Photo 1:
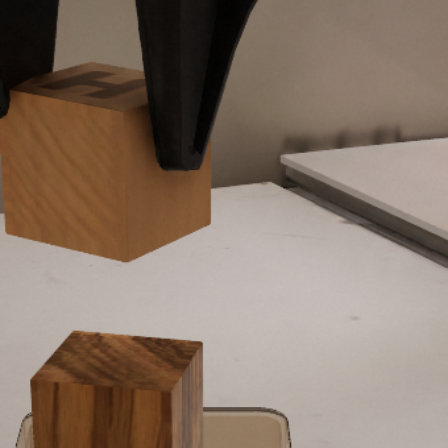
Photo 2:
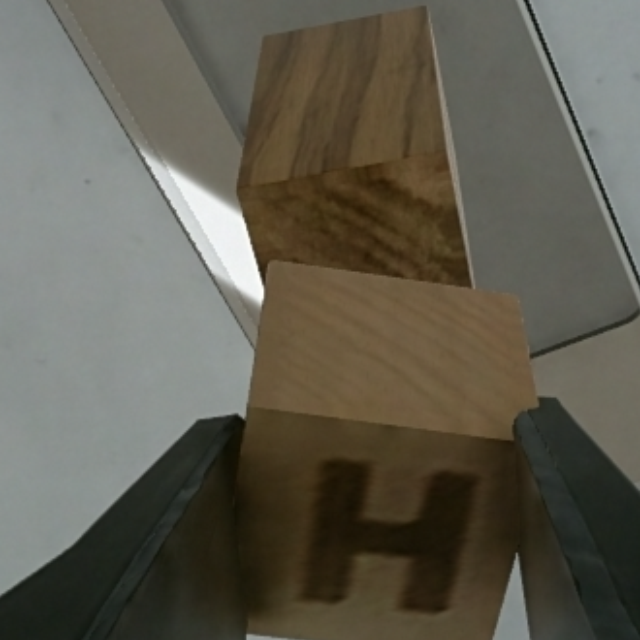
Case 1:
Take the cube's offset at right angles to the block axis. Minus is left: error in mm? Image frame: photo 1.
-1.1 mm
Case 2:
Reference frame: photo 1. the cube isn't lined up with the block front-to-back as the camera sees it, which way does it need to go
forward, toward the camera
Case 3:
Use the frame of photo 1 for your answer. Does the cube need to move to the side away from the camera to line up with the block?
No
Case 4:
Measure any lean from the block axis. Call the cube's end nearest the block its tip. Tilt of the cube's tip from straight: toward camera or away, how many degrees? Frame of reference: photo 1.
Away, 1.5°
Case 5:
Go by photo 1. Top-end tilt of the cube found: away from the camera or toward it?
The top end is tilted 1.5° toward the camera.
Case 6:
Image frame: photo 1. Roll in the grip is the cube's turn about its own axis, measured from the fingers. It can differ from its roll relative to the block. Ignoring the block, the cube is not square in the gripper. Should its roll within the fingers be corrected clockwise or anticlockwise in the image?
Anticlockwise
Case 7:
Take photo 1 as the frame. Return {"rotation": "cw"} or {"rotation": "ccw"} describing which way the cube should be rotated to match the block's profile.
{"rotation": "ccw"}
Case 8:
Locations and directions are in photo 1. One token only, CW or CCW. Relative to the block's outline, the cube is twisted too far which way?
CW
